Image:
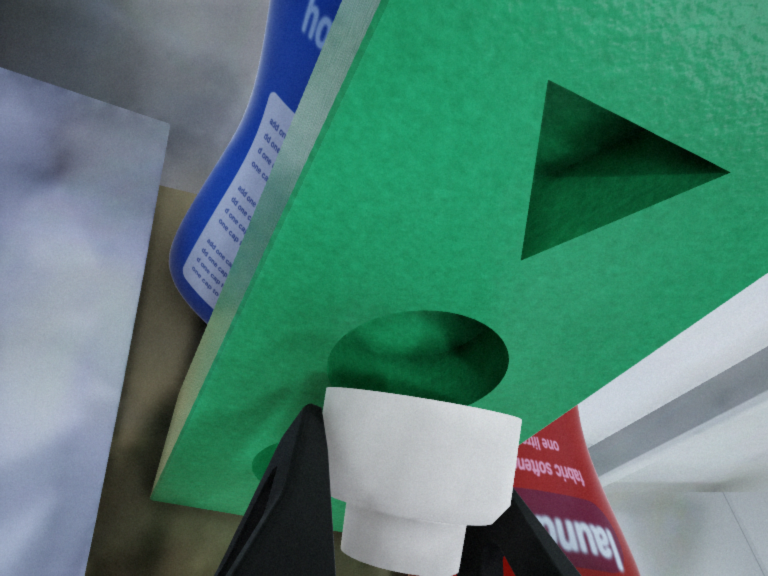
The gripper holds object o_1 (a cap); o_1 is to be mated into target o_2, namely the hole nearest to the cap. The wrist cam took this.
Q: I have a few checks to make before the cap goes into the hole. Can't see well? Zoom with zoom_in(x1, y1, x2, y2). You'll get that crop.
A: zoom_in(200, 136, 640, 576)
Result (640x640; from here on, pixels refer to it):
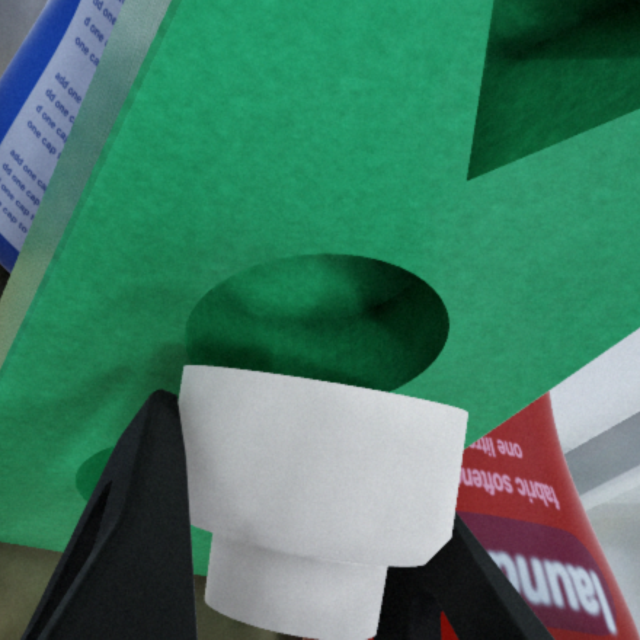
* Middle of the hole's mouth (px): (315, 340)
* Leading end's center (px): (322, 389)
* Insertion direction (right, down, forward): [0.00, -0.75, 0.66]
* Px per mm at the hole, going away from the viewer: 3.2
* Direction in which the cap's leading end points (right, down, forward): [0.17, -0.96, 0.24]
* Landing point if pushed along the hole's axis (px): (319, 318)
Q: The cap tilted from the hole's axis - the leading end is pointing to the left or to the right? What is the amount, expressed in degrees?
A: Right, 11°
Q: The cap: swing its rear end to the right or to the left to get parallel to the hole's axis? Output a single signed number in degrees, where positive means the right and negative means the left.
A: 11
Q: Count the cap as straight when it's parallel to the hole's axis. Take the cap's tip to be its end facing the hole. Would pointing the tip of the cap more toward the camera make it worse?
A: Yes
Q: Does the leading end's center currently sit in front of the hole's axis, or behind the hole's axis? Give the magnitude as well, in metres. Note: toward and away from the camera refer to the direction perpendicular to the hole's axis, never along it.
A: In front, 0.0065 m
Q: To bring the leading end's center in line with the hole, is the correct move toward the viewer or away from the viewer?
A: Away
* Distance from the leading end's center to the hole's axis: 0.0066 m
